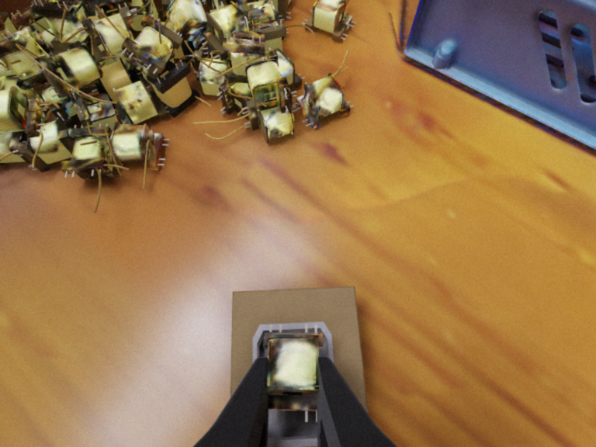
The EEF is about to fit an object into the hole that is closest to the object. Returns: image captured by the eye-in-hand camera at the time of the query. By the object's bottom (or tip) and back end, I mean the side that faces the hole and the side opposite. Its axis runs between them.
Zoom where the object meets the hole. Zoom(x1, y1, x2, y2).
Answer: zoom(200, 227, 420, 447)
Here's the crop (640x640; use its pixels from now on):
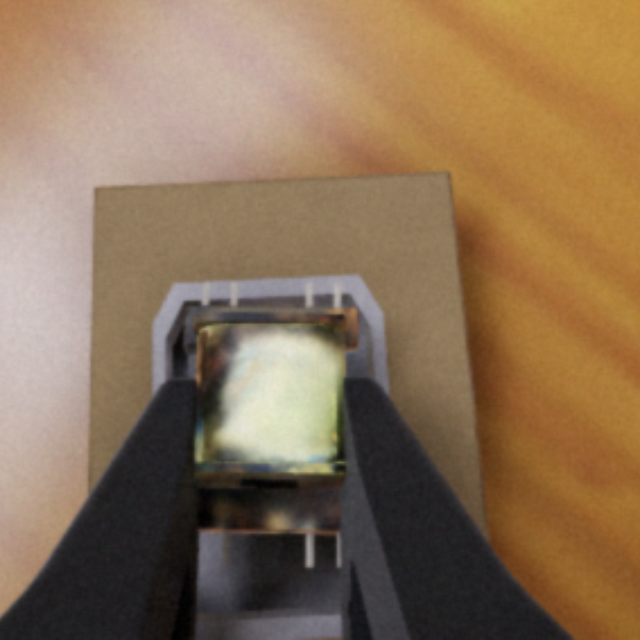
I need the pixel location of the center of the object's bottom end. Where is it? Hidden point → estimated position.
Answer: (270, 419)
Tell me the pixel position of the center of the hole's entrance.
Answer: (273, 449)
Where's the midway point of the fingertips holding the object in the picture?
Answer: (269, 430)
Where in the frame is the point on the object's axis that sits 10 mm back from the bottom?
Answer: (270, 399)
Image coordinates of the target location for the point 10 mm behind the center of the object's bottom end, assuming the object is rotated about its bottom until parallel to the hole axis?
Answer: (269, 413)
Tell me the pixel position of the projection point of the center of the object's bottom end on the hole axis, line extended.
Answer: (273, 446)
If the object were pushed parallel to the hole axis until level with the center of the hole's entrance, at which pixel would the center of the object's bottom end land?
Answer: (270, 424)
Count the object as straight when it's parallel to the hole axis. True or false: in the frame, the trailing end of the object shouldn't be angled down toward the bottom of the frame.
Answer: False
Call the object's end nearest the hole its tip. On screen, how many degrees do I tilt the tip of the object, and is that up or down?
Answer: 7°, up
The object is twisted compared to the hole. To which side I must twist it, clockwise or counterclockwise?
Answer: Counterclockwise
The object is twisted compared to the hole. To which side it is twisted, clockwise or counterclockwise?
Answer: Clockwise
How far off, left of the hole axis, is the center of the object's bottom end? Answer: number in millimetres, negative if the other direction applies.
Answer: 0.3
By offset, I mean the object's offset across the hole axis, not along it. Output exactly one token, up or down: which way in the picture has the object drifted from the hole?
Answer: up
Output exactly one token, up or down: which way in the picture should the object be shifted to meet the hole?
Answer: down
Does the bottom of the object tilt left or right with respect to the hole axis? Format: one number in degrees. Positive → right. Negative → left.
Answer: 0
